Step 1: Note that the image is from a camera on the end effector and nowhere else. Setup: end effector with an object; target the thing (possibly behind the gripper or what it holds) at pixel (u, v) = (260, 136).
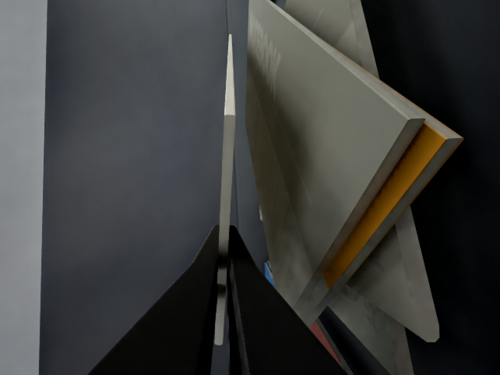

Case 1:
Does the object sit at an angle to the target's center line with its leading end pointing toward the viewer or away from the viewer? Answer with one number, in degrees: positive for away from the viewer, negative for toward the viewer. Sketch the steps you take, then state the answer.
If it were straight, the object would be seen about 89° from end-on
It's seen about 89° from end-on
Its rear end leans 89 - 89 = 0°
So: 0

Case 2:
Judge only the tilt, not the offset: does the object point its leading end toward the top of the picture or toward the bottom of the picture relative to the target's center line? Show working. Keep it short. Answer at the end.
Leading end at [228, 146]
10 mm back along its center line: [215, 146]
If it were straight, that would be at [215, 147]
The difference has a component of 1.1 px toward the top of the picture
At about 1.3 px/mm, that's 1.1 / 1.3 = 0.8 mm
Its rear end leans asin(0.8 / 10) = 5° that way, so its leading end points toward the bottom of the picture
So: down

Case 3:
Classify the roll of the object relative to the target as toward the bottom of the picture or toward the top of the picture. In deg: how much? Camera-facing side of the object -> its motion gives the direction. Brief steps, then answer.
Across its leading end, its midline runs from [225, 209] to [232, 48]
Matched to the target, that would run from [226, 200] to [232, 53]
So it's rolled about 9° toward the top of the picture
So: up, 9 deg

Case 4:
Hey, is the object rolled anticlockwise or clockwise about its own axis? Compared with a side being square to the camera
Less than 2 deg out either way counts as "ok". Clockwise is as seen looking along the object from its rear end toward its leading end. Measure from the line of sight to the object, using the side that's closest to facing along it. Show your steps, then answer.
Across its leading end, its midline runs from [225, 209] to [232, 48]
Square to the camera, that would run from [225, 236] to [231, 56]
So it's rolled about 32° clockwise
So: clockwise
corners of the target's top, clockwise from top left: [247, 17], [351, 207], [281, 328], [244, 125]
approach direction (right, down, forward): [1.00, -0.05, -0.04]
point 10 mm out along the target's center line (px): [246, 137]
